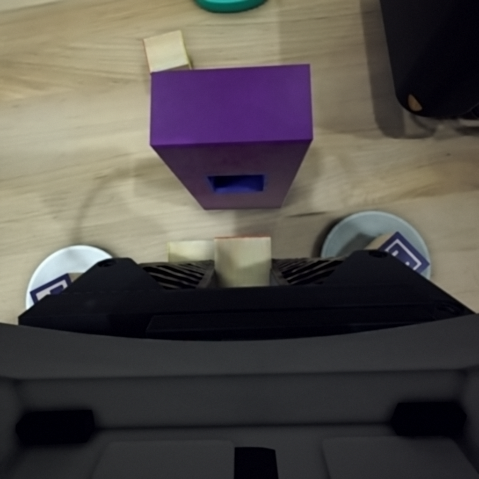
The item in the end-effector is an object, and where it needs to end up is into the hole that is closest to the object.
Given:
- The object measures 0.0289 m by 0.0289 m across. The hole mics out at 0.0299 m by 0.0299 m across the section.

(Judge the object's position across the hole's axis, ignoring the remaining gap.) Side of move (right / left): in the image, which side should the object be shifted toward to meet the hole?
Left
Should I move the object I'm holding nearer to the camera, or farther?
I should move it nearer.
